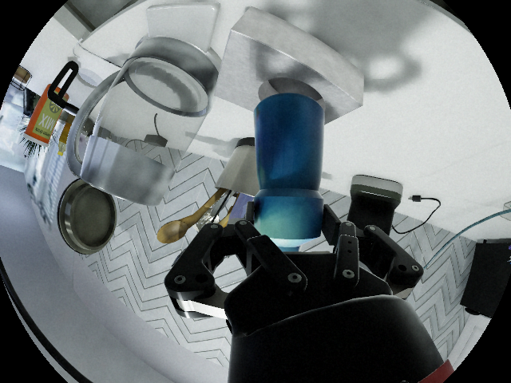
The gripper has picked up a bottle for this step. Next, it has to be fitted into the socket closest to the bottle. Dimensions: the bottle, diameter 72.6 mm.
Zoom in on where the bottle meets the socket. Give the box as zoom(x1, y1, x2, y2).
zoom(110, 0, 400, 290)
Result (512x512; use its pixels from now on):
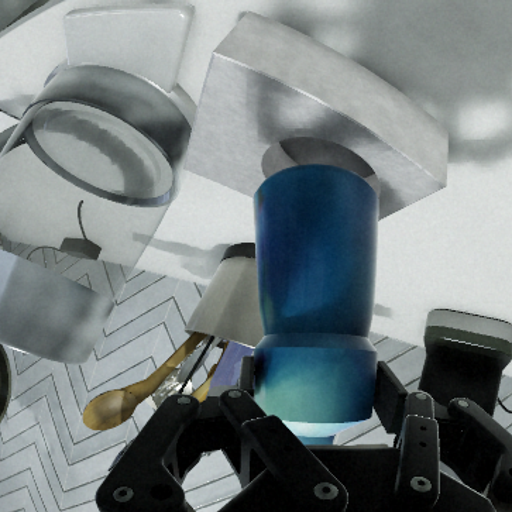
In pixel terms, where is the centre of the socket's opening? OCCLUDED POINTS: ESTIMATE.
(319, 180)
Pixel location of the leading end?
(315, 196)
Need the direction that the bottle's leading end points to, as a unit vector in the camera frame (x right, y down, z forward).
[0.04, -0.99, 0.09]
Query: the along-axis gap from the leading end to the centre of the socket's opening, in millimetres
12.2 mm
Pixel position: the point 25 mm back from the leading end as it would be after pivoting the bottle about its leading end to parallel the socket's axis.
(304, 231)
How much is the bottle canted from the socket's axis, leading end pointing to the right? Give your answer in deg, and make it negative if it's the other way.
-16.1
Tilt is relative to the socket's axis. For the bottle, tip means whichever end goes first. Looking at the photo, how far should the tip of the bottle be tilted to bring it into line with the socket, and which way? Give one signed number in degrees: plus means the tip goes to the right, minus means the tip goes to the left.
16.1°
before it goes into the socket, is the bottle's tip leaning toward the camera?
yes
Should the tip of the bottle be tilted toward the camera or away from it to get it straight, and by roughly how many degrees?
Away from the camera, 2.3°
